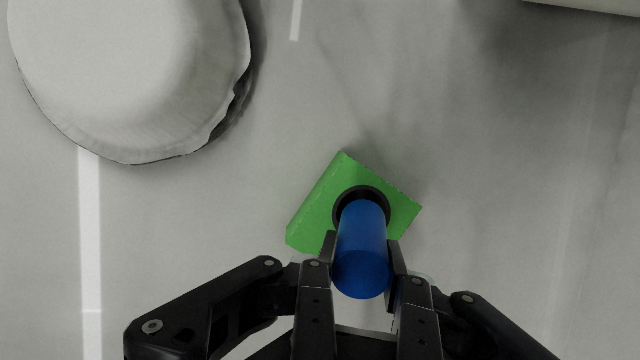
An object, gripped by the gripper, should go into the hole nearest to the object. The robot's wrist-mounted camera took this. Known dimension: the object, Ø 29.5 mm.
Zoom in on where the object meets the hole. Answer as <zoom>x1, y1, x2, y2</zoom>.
<zoom>320, 180, 480, 340</zoom>
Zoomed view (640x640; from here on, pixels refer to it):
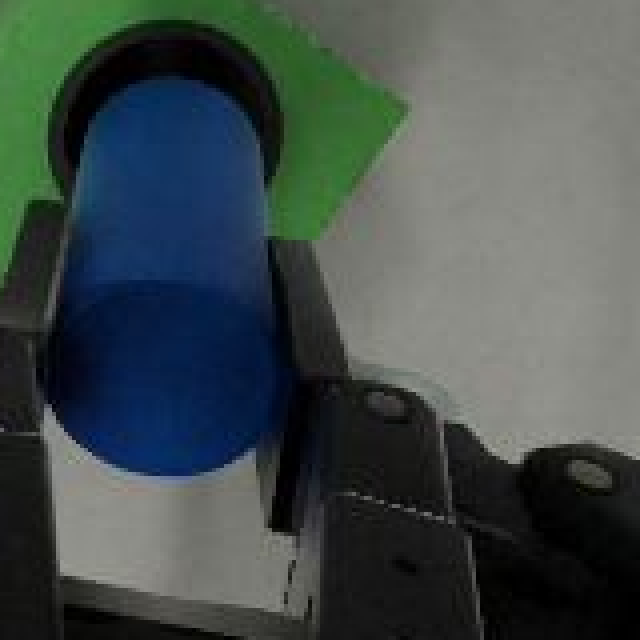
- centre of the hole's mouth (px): [166, 136]
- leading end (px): [171, 156]
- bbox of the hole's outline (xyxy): [65, 37, 265, 233]
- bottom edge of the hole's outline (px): [163, 234]
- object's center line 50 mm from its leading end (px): [162, 329]
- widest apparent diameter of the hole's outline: 204 px
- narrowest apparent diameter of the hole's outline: 192 px
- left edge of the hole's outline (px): [64, 139]
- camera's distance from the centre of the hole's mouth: 21.1 cm
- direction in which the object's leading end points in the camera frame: [0.15, -0.33, 0.93]
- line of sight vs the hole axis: 21°
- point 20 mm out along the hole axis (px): [194, 173]
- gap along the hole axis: 4 mm
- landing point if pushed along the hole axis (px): [165, 148]
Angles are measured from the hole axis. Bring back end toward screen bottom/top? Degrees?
Toward screen top, 9°
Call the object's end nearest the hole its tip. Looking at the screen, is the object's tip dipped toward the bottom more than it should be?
No
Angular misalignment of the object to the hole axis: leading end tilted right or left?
right
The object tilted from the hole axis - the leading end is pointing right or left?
right
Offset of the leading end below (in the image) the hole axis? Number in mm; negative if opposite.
2
